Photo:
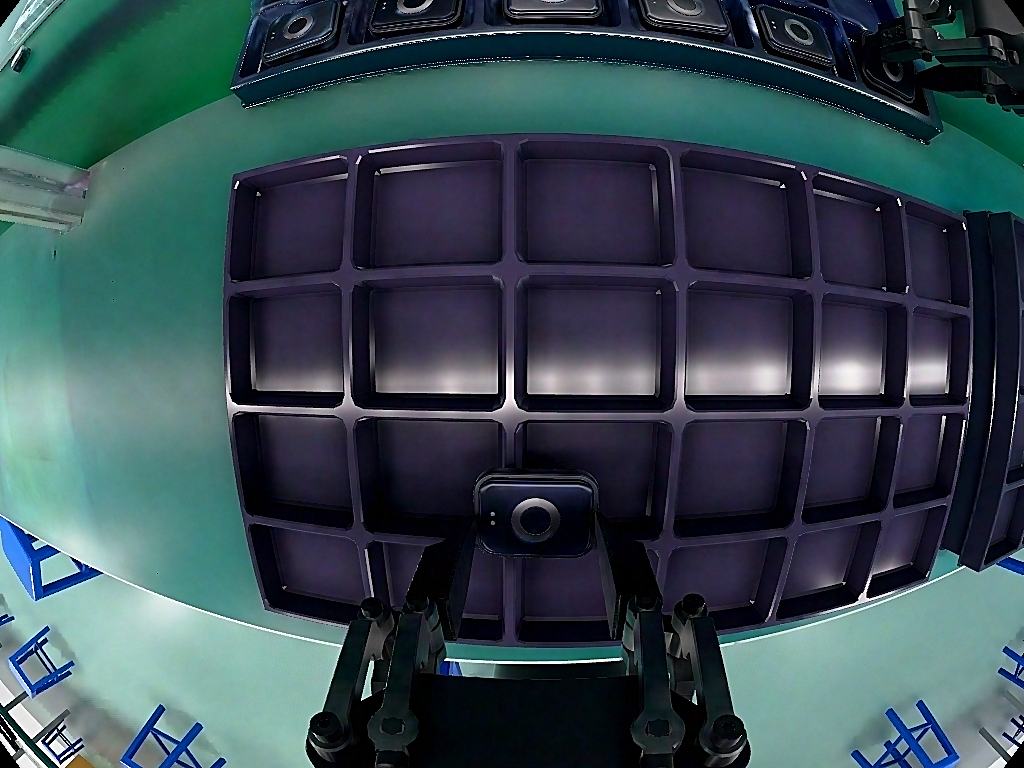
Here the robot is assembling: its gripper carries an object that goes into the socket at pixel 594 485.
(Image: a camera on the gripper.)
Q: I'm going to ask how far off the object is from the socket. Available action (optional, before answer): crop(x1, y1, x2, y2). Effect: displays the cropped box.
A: crop(210, 230, 720, 740)
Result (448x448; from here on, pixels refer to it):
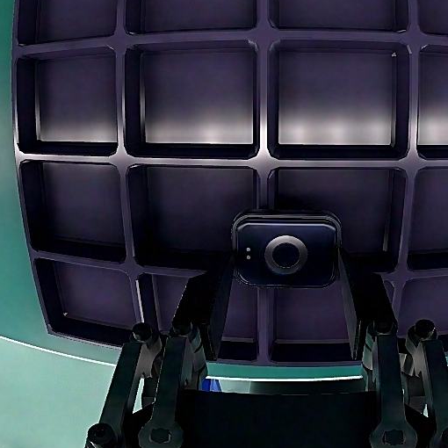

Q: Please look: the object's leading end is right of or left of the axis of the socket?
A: left

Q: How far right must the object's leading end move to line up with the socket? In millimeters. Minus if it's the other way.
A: 26.2

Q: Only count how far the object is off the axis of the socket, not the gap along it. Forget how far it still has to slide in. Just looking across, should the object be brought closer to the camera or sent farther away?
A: closer

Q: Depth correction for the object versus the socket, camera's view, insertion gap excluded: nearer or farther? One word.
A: nearer

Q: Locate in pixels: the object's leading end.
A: (286,246)

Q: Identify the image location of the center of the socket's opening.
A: (337,224)

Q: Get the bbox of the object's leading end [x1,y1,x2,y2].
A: [233, 208, 339, 281]

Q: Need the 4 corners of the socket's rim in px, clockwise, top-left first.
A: (267,167), (408,167), (397,272), (267,274)

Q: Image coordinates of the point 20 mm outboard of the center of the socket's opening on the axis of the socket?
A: (342,239)

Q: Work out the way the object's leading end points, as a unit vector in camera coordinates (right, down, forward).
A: [0.07, -0.11, 0.99]

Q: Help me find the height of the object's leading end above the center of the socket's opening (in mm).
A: 2.9

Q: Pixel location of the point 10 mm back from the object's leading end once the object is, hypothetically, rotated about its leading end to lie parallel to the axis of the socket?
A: (286,254)

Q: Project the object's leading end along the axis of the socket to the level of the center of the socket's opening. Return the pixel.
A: (286,244)

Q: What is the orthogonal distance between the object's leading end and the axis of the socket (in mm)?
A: 26.9
